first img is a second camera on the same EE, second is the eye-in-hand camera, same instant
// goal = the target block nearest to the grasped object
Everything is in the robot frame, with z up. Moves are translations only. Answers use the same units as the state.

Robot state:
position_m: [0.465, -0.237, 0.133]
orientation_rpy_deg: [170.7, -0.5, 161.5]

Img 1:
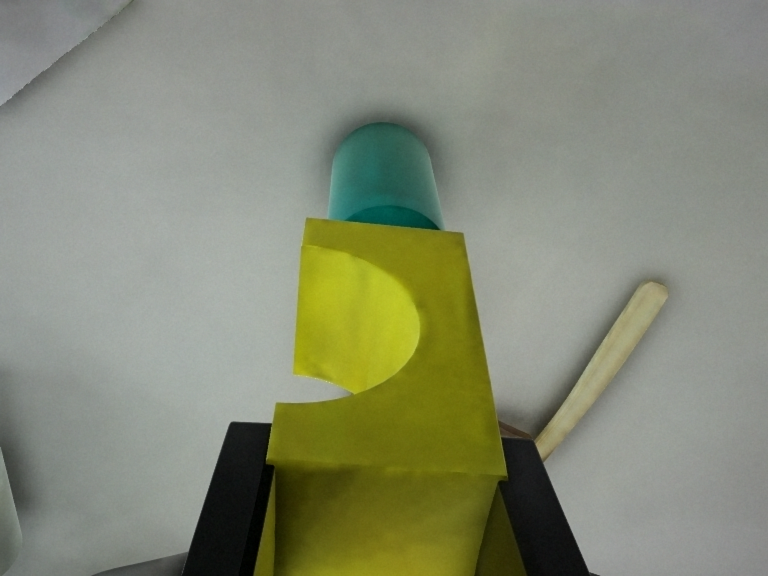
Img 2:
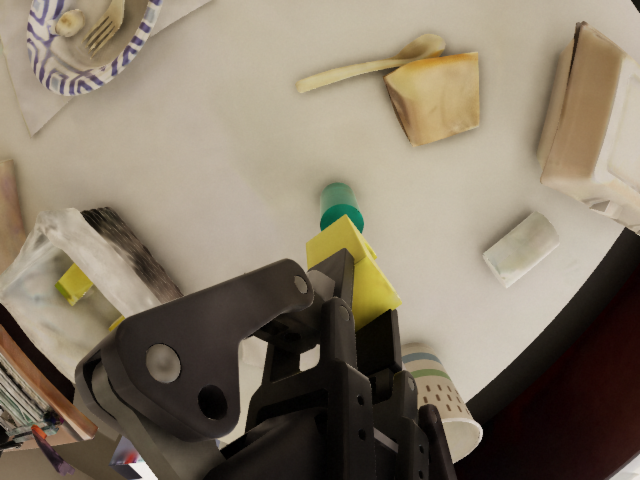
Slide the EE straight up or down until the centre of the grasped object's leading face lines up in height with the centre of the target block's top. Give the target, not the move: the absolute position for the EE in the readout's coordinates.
[0.465, -0.237, 0.112]
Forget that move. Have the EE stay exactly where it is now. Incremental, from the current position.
[0.000, 0.000, 0.000]
